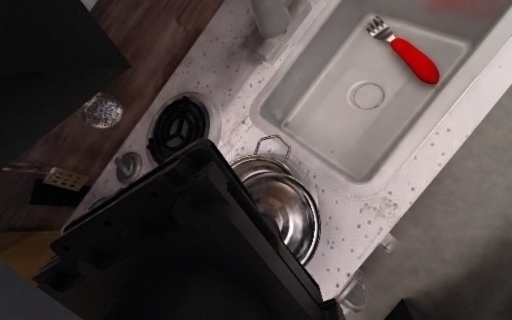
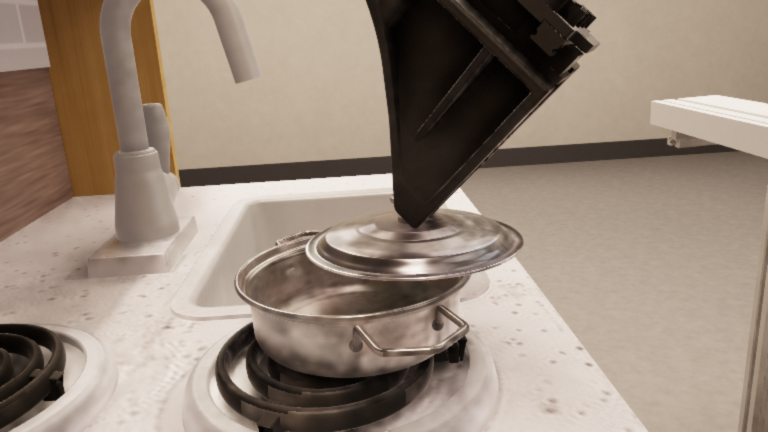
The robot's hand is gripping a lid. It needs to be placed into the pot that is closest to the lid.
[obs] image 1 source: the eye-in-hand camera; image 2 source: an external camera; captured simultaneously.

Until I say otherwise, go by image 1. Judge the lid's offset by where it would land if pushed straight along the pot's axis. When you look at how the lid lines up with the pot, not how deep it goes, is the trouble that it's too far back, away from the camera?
No

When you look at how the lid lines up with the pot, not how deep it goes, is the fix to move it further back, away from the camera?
Yes

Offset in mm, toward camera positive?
21 mm

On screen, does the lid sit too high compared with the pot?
No

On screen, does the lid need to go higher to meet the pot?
Yes
